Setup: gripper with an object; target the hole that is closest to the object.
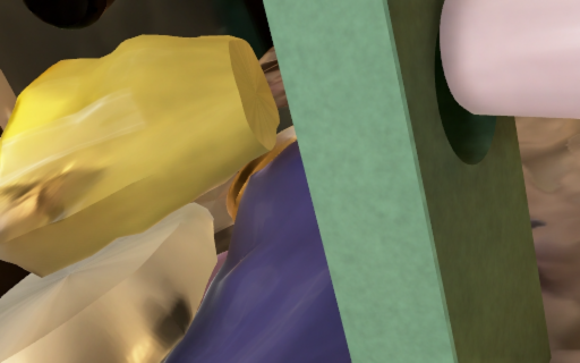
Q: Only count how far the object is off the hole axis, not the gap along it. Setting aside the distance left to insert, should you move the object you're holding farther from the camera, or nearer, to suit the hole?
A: Farther
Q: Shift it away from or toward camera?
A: Away
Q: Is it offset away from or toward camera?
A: Toward
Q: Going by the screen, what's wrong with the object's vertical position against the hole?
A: It's high
